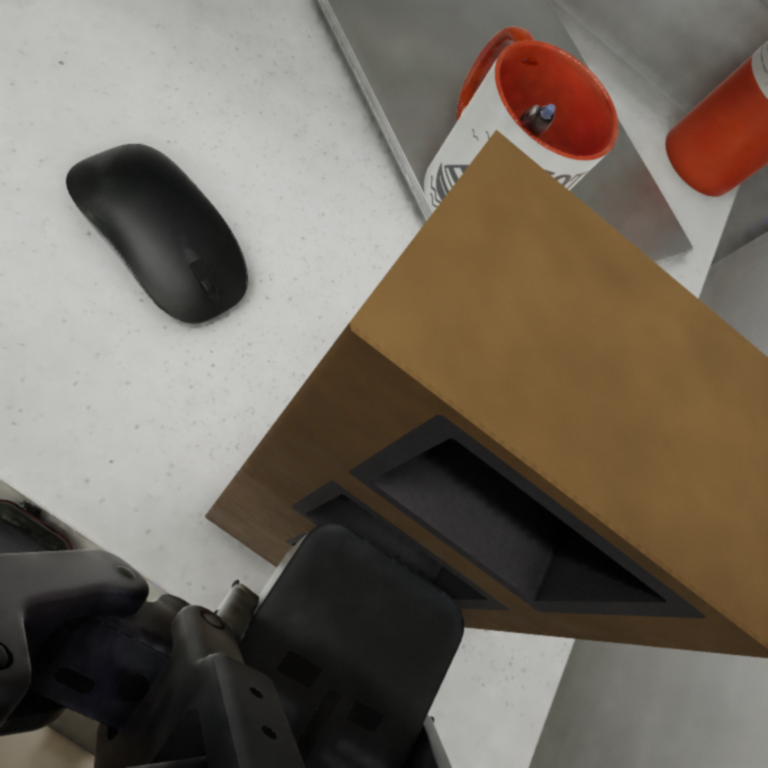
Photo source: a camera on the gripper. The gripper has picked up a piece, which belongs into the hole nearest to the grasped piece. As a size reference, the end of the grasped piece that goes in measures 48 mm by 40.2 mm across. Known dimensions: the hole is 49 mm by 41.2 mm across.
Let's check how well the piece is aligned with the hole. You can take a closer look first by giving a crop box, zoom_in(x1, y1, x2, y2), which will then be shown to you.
zoom_in(270, 398, 640, 768)
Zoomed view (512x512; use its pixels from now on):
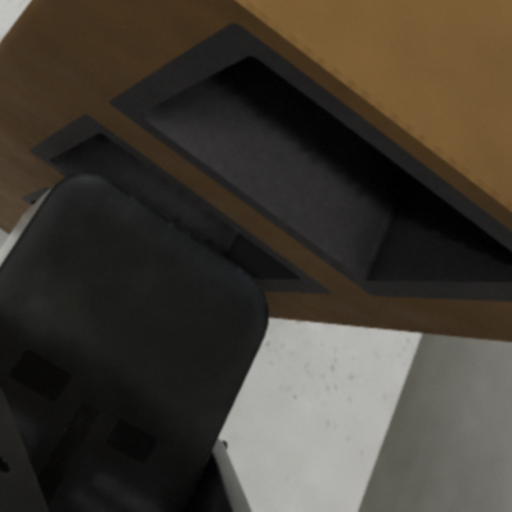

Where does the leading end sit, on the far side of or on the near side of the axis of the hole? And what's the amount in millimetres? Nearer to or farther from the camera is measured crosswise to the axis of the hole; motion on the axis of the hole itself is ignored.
0.4 mm to the near side

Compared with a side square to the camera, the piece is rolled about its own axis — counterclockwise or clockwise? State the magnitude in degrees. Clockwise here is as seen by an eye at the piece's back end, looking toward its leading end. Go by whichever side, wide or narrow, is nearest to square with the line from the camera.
11 degrees clockwise

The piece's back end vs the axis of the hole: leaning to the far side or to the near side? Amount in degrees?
0 degrees

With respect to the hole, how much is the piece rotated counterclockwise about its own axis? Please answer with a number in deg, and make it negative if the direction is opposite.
5

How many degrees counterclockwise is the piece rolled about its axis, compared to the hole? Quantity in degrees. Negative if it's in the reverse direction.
5

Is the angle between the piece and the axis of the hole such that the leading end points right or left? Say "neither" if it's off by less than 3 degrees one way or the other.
neither

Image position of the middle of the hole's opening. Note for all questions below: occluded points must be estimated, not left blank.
(164, 214)

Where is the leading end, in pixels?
(152, 235)

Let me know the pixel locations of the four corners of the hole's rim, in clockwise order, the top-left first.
(47, 159), (100, 132), (304, 279), (214, 278)

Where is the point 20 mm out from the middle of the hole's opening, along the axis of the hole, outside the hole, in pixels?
(115, 301)

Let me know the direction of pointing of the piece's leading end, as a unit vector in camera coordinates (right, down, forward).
[0.50, -0.73, 0.47]

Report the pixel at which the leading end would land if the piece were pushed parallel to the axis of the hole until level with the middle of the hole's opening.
(164, 213)

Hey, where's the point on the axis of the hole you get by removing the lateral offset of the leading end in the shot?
(152, 235)
